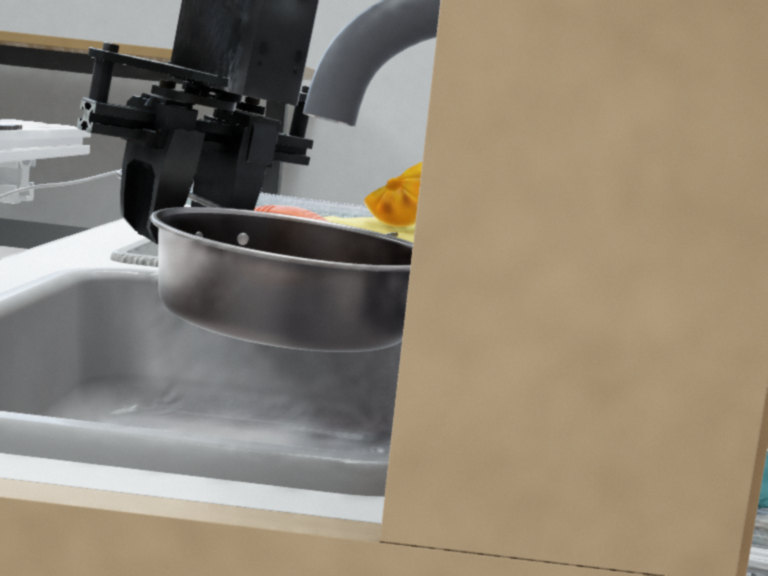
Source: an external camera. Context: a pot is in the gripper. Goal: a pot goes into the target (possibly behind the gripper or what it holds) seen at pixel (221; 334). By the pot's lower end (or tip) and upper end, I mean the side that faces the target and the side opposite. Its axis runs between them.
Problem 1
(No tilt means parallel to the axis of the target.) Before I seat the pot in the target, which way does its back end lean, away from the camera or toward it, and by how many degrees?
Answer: Toward the camera, by 2 degrees.
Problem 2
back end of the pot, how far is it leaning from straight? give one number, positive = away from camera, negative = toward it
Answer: -2°
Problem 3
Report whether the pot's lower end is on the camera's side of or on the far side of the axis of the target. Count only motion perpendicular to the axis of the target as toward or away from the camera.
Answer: Camera's side
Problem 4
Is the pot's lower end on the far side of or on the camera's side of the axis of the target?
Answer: Camera's side
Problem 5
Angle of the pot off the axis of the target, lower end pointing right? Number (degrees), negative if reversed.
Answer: -3
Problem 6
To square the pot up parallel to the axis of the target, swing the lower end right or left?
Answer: Right
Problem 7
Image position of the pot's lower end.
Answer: (285, 320)
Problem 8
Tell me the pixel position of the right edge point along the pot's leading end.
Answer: (403, 336)
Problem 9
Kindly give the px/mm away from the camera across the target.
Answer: 0.6
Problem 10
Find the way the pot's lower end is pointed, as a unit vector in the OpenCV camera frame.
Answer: [-0.16, 0.97, 0.18]
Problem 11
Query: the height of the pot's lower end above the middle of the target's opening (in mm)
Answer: 7.6
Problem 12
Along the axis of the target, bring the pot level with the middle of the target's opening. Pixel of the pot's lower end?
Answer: (283, 342)
